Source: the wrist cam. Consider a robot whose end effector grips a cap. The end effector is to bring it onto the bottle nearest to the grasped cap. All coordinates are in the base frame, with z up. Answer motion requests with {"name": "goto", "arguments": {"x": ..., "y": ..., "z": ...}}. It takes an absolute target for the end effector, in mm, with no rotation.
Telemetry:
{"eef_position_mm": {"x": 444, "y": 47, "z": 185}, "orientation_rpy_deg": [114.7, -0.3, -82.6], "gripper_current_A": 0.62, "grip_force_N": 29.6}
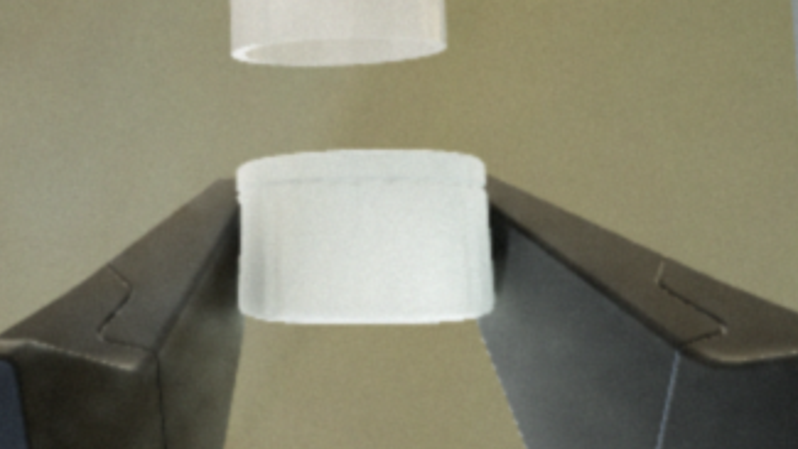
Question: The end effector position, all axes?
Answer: {"x": 444, "y": 47, "z": 185}
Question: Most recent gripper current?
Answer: 0.62 A
